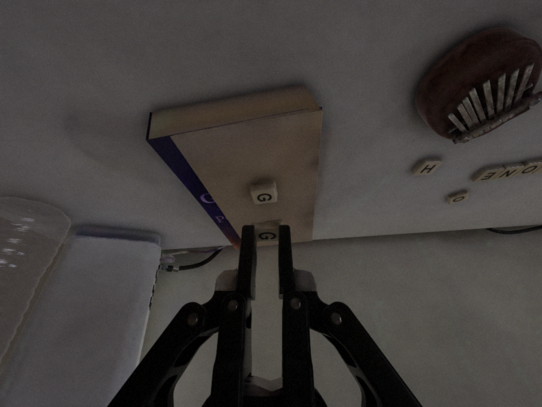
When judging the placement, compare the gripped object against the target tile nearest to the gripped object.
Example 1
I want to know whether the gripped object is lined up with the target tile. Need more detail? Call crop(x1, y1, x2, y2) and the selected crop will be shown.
crop(230, 150, 350, 270)
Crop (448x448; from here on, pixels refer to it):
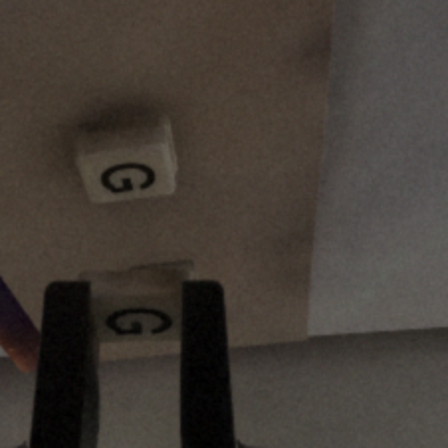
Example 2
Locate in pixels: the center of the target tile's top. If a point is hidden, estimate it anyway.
(127, 176)
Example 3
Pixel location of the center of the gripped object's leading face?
(136, 295)
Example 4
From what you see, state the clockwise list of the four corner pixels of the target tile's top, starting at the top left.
(72, 156), (166, 143), (176, 195), (91, 206)
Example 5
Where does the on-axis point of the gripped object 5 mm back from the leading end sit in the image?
(136, 321)
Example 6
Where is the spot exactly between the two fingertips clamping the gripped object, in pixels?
(135, 306)
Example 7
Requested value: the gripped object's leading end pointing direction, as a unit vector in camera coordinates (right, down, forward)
[0.00, -0.82, 0.57]
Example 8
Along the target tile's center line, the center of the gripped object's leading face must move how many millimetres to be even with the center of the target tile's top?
32.8 mm
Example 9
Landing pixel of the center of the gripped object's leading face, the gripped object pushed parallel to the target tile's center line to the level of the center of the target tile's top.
(127, 148)
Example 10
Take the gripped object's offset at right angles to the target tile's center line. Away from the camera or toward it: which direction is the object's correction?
Away from the camera.
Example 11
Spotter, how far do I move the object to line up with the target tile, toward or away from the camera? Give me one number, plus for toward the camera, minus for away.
-9.9 mm
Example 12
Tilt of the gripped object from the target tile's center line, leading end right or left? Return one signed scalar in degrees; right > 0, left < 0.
4
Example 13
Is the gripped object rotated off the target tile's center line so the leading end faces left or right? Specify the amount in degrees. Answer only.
4 degrees right
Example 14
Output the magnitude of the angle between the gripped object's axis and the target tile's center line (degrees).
4
